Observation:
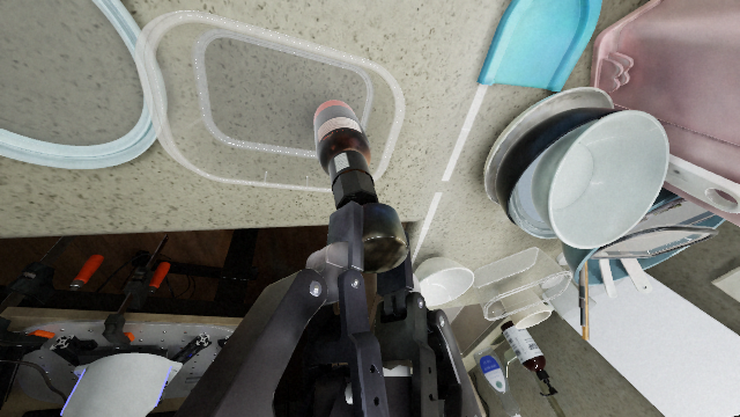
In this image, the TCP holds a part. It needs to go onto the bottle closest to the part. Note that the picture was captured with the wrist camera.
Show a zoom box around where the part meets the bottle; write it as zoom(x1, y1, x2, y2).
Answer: zoom(290, 170, 410, 290)
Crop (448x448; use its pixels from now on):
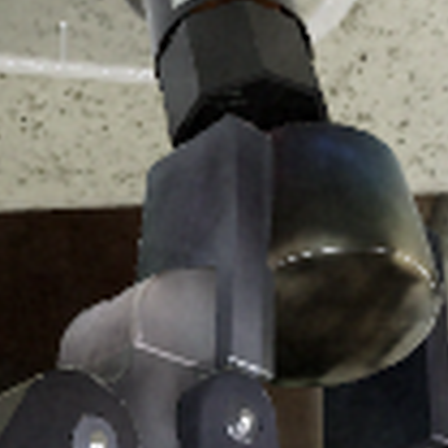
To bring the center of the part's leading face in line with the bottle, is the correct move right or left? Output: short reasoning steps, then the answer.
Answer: Leading end at [302, 198], bottle at [255, 140]
Gap along the axis ≈ 11.9 mm
Pushed straight on, it lands at [287, 150]
Its miss has a component of 27.5 px right
Scale that way ≈ 5.9 px/mm
Offset = 27.5 / 5.9 = 4.7 mm
=> left
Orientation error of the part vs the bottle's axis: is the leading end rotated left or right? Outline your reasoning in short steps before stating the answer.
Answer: Leading end at [302, 198]
20 mm back along its center line: [326, 298]
If it were straight, that would be at [331, 294]
The difference has a component of 6.1 px left
At about 6.89 px/mm, that's 6.1 / 6.89 = 0.9 mm
Its tail end leans asin(0.9 / 20) = 3° that way, so its leading end points right
=> right
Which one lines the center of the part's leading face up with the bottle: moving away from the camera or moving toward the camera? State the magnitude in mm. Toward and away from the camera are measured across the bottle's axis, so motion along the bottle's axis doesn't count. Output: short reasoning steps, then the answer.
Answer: Leading end at [302, 198], bottle at [255, 140]
Gap along the axis ≈ 11.9 mm
Pushed straight on, it lands at [287, 150]
Its miss has a component of 18.6 px away from the camera
Scale that way ≈ 4.41 px/mm
Offset = 18.6 / 4.41 = 4.2 mm
=> 4.2 mm toward
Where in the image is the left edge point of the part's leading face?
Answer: [200, 224]
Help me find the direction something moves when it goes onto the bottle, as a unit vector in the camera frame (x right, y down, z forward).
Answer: [-0.21, -0.64, 0.74]
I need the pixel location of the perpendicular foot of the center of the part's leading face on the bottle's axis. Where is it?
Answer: [268, 188]
